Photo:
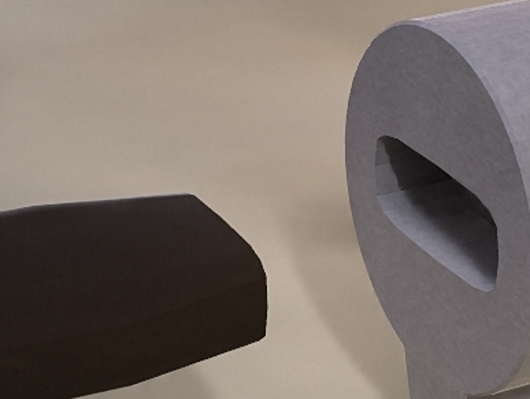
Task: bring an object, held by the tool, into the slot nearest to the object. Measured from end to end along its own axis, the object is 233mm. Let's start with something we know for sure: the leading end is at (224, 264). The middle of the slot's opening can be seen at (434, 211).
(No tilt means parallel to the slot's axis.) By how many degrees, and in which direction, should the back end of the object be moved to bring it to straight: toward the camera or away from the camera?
2°, away from the camera

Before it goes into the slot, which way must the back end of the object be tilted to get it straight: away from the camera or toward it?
The back end must be tilted 2° away from the camera.

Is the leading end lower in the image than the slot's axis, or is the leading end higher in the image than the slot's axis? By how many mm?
1 mm lower
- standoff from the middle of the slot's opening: 33 mm
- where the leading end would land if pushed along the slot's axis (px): (434, 215)
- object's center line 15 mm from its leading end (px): (122, 285)

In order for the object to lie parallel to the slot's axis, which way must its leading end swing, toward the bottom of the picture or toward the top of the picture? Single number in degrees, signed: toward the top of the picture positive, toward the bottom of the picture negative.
1
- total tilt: 2 deg
